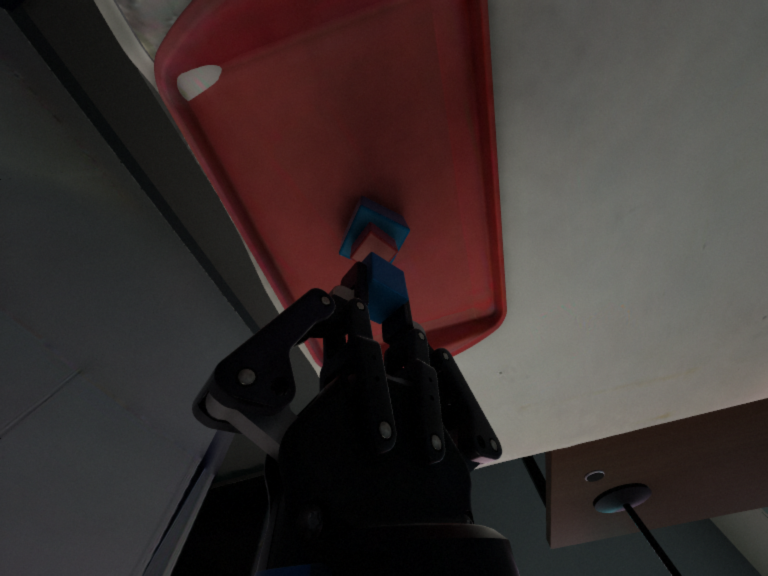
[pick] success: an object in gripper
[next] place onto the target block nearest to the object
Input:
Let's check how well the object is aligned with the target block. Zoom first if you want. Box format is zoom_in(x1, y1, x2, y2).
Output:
zoom_in(330, 210, 440, 320)
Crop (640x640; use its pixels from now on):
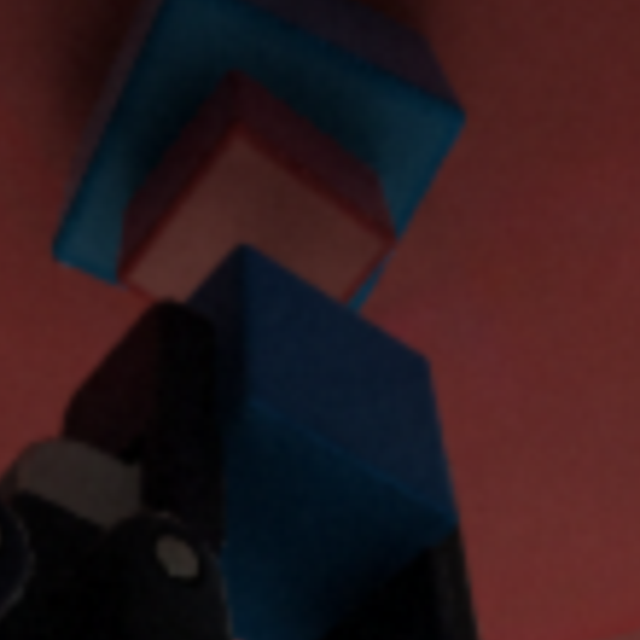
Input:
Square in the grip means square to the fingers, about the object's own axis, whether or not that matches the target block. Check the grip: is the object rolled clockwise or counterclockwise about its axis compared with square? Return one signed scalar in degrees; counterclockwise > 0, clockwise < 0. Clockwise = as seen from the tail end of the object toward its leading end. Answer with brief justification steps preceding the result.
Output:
Across its leading end, its midline runs from [163, 317] to [355, 430]
Square in the fingers, that would run from [162, 318] to [356, 429]
So it's rolled about 1° clockwise
So: -1
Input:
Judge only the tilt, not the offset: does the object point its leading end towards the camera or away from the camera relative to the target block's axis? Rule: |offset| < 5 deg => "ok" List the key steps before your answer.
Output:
Leading end at [263, 375]
20 mm back along its center line: [268, 490]
If it were straight, that would be at [269, 457]
The difference has a component of 35.1 px away from the camera
At about 7.92 px/mm, that's 35.1 / 7.92 = 4.4 mm
Its tail end leans asin(4.4 / 20) = 13° that way, so its leading end points towards the camera
So: towards
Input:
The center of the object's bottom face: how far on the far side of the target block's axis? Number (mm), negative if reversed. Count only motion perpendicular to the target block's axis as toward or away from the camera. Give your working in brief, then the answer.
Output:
Leading end at [263, 375], target block at [257, 261]
Gap along the axis ≈ 35.1 mm
Pushed straight on, it lands at [254, 264]
Its miss has a component of 3.1 px away from the camera
Scale that way ≈ 6.68 px/mm
Offset = 3.1 / 6.68 = 0.5 mm
So: +0.5
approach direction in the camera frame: [-0.06, -0.49, 0.87]
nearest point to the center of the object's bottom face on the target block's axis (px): [266, 372]
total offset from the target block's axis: 0.6 mm
